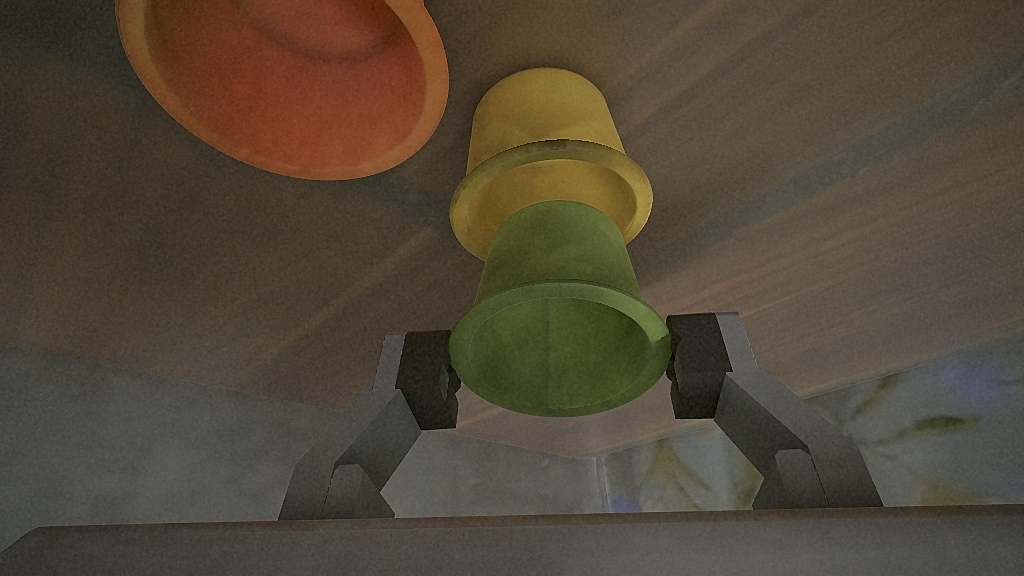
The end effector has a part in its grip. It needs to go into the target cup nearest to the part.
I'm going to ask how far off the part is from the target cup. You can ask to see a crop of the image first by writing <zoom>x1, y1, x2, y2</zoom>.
<zoom>380, 110, 700, 430</zoom>
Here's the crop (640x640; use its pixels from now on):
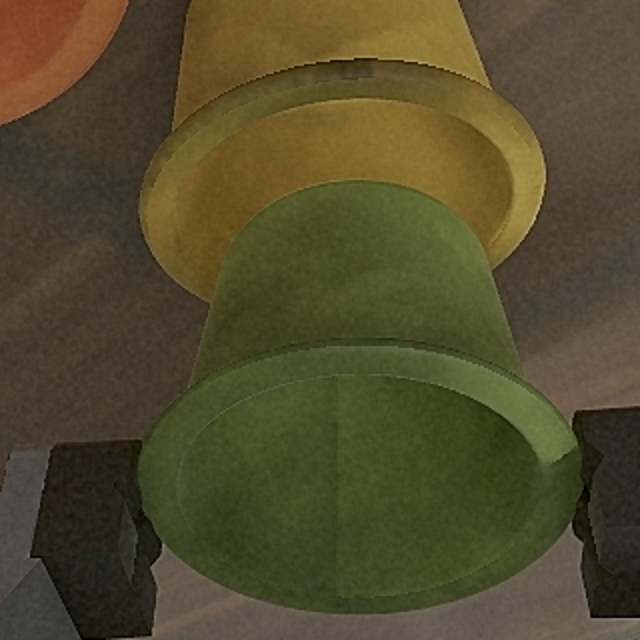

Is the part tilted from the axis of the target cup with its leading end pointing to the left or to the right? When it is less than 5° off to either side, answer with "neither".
neither

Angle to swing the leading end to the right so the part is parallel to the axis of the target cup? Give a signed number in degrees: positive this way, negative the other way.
-4

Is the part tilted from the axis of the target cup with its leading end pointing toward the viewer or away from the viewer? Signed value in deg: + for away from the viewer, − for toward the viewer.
14

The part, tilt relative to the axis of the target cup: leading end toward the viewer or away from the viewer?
Away

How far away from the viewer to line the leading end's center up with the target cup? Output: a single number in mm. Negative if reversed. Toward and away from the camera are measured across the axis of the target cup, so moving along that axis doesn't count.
-3.6
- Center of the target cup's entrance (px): x=342, y=222
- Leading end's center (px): x=353, y=282
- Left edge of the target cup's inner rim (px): x=175, y=242
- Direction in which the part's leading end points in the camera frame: [0.04, -0.71, 0.70]
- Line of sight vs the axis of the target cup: 53°
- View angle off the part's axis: 42°
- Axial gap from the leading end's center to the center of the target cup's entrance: 7.9 mm
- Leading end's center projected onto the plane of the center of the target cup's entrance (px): x=347, y=237
